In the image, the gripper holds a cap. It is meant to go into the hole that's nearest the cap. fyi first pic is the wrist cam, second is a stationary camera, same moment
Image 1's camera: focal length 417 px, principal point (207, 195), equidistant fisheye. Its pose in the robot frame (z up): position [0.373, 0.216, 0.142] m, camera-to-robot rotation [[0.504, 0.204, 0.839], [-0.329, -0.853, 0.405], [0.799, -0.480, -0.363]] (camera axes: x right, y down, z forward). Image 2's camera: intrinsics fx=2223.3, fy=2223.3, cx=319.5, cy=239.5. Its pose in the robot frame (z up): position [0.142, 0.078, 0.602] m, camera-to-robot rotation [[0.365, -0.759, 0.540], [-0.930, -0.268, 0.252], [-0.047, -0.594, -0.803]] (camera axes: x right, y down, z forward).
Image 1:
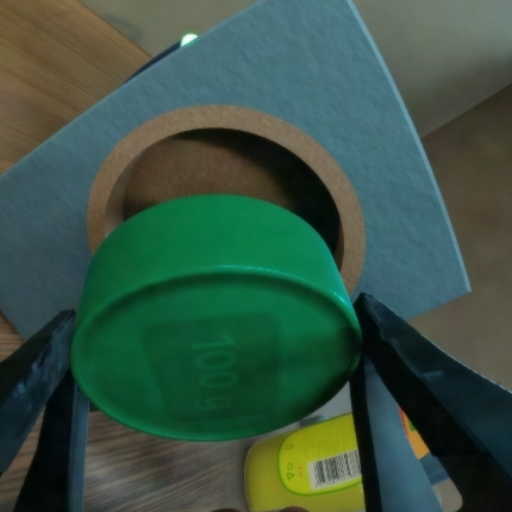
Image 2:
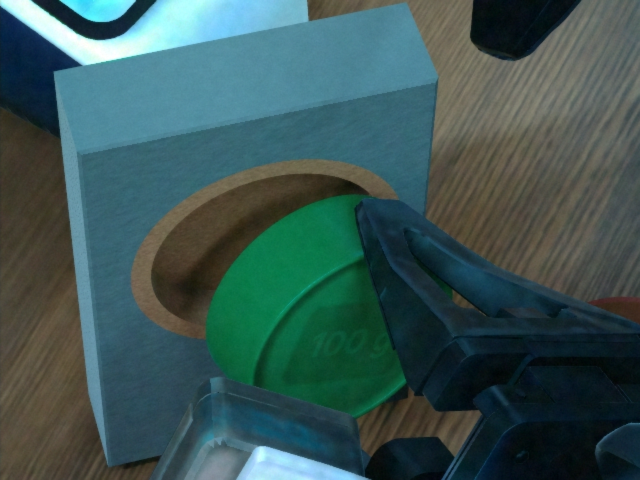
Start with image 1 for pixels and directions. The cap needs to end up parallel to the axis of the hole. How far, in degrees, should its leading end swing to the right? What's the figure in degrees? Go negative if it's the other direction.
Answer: +16
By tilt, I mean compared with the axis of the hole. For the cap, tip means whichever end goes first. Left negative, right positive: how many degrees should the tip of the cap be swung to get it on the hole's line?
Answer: 16°
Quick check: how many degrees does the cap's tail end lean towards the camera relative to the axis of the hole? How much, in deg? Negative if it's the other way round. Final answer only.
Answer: -5
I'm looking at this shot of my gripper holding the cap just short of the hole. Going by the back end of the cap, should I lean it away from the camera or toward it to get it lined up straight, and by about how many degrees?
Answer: Toward the camera, 5°
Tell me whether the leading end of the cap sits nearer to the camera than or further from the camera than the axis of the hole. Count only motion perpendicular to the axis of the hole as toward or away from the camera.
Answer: further
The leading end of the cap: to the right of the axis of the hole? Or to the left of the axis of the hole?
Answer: right
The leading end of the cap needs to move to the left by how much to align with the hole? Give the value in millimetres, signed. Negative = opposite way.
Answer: +3.0
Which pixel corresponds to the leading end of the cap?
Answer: (211, 304)
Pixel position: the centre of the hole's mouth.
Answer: (218, 250)
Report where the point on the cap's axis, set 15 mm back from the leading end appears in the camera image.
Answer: (215, 348)
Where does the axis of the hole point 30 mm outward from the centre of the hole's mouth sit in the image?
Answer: (194, 316)
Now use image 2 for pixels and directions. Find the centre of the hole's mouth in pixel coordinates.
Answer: (268, 253)
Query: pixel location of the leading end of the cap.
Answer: (309, 289)
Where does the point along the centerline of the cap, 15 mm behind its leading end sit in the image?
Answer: (336, 323)
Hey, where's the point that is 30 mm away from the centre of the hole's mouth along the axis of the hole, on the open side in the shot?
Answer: (297, 337)
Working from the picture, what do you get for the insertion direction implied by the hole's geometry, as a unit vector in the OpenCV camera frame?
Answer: [-0.28, -0.76, 0.58]
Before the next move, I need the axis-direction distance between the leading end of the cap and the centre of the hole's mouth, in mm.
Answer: 11.8
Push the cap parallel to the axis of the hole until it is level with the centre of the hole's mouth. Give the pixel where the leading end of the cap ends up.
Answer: (297, 257)
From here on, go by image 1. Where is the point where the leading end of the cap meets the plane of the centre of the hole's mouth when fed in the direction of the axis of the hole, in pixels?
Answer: (219, 280)
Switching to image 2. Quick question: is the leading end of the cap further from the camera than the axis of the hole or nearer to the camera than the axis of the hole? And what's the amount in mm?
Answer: 6.5 mm further
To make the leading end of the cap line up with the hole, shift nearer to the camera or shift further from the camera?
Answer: nearer
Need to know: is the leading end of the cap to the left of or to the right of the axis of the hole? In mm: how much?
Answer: 7.4 mm right
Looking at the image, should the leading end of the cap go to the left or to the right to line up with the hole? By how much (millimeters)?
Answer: 7.4 mm left
